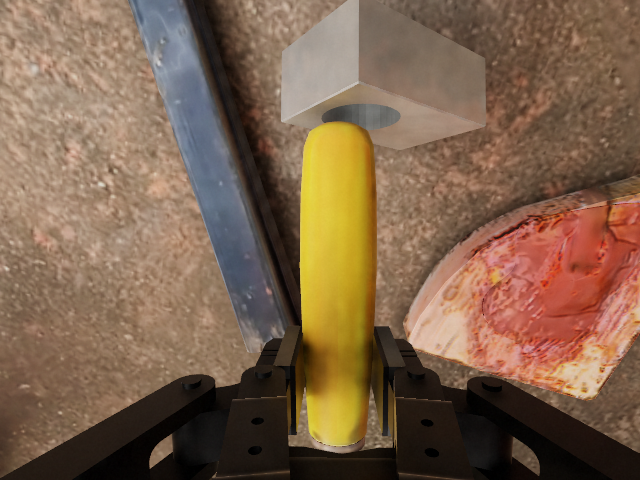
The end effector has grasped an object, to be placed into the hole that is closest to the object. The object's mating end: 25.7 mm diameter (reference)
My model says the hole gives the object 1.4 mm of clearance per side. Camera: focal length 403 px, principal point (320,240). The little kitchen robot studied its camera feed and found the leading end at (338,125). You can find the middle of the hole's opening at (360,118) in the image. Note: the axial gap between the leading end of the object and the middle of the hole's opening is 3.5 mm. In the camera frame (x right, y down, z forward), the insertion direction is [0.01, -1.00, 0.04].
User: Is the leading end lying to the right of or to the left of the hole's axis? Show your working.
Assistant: Leading end at (338,125), hole at (360,118)
Gap along the axis ≈ 3.5 mm
Pushed straight in, it lands at (338,115)
Its miss has a component of 21.8 px to the left
Scale that way ≈ 2.79 px/mm
Offset = 21.8 / 2.79 = 7.8 mm
Answer: Left
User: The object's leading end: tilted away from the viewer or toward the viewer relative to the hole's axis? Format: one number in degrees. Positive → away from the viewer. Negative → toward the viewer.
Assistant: -5
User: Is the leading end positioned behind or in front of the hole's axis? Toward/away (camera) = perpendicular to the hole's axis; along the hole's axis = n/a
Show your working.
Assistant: Leading end at (338,125), hole at (360,118)
Gap along the axis ≈ 3.5 mm
Pushed straight in, it lands at (338,115)
Its miss has a component of 3.3 px toward the viewer
Scale that way ≈ 0.96 px/mm
Offset = 3.3 / 0.96 = 3.4 mm
Answer: In front
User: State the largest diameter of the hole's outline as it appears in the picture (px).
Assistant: 79
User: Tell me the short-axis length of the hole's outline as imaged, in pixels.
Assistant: 27
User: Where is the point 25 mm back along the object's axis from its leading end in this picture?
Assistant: (338,195)
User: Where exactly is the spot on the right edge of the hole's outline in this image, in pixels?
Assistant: (400,117)
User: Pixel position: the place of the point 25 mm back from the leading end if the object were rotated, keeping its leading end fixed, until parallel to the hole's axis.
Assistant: (338,195)
